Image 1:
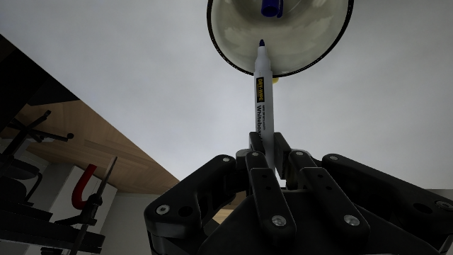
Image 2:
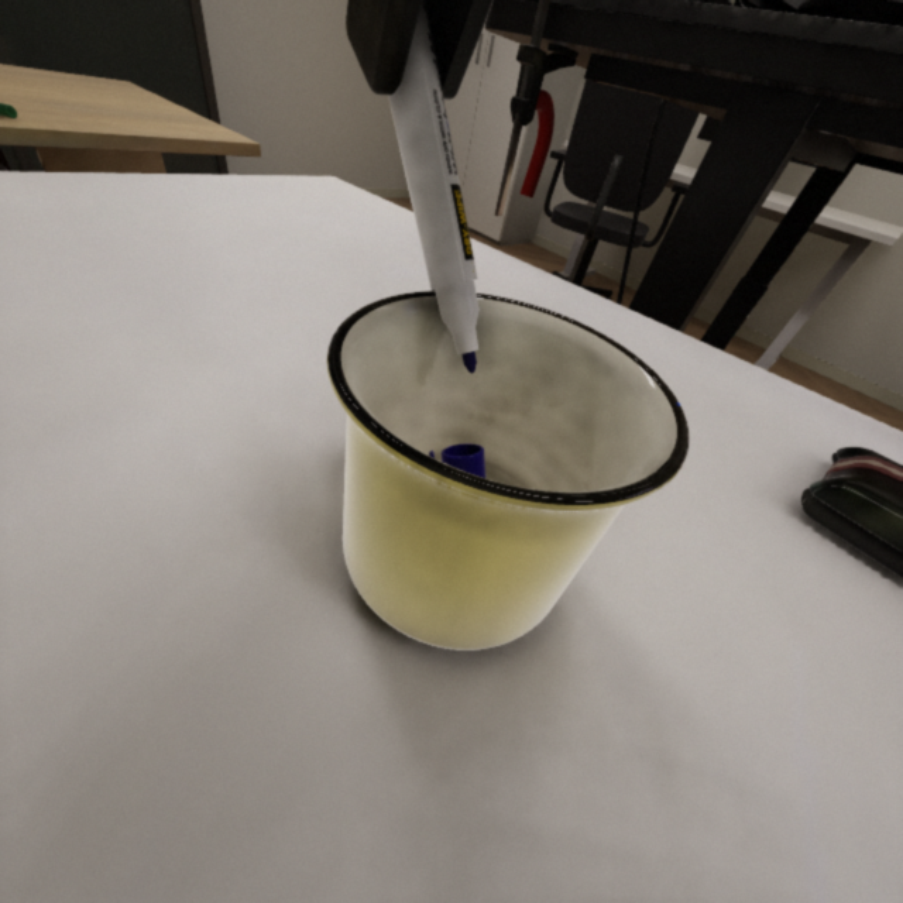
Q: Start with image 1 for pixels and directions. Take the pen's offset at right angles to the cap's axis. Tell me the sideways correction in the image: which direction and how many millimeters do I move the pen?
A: Right, 5 mm

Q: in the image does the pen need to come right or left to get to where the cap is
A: right

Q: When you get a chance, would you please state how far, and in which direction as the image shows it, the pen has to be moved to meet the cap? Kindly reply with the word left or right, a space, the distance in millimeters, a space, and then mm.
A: right 5 mm

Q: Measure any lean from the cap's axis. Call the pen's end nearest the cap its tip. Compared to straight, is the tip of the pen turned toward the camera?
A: Yes

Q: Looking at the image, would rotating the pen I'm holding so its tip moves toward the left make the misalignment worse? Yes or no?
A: Yes

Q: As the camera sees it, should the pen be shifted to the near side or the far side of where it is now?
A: the far side

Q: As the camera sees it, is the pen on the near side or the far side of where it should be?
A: the near side

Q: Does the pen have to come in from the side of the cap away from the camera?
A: No
